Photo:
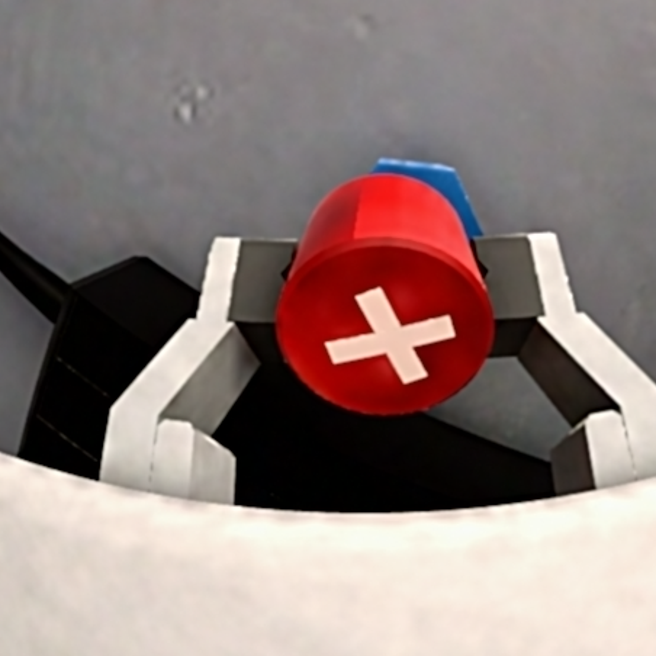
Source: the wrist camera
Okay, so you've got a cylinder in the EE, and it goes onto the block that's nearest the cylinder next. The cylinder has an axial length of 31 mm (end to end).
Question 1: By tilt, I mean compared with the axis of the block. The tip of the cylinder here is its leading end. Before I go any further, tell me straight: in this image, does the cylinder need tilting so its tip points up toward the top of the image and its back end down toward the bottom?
No
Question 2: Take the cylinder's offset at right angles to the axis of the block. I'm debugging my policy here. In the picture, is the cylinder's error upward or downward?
Downward
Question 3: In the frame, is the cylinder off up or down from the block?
down
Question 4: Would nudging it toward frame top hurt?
No
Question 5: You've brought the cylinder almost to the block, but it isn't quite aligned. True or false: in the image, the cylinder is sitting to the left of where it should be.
True
